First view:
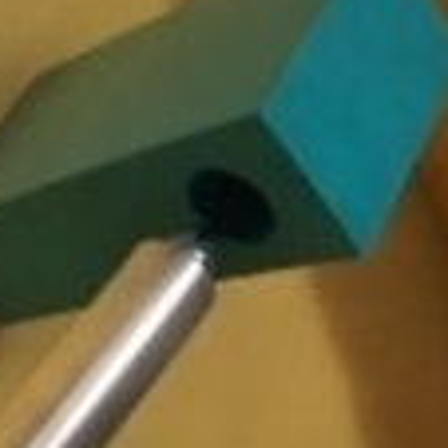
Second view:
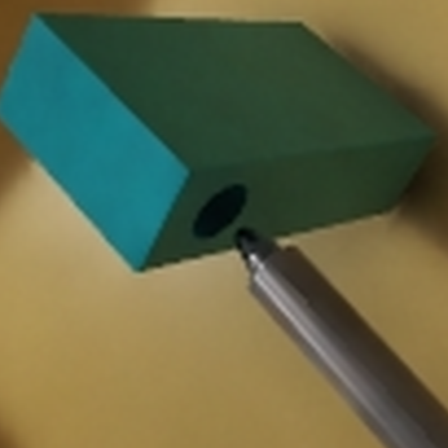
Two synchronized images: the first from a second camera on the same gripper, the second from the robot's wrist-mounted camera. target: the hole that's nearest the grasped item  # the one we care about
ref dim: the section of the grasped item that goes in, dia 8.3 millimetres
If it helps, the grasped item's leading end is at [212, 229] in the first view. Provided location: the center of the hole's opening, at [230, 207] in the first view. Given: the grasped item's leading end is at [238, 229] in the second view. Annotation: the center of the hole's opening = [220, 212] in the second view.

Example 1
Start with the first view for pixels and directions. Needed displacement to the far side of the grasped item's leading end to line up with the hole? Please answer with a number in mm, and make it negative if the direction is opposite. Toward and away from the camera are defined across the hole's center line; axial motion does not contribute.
-0.2

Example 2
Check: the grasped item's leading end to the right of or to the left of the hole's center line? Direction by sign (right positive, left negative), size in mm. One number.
-0.3
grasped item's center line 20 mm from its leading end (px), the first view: [102, 369]
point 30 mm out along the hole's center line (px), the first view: [82, 437]
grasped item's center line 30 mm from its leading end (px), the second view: [396, 405]
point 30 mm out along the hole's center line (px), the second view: [379, 374]
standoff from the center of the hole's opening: 3.4 mm
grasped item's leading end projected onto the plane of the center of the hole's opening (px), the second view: [221, 212]
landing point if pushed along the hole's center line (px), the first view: [227, 206]
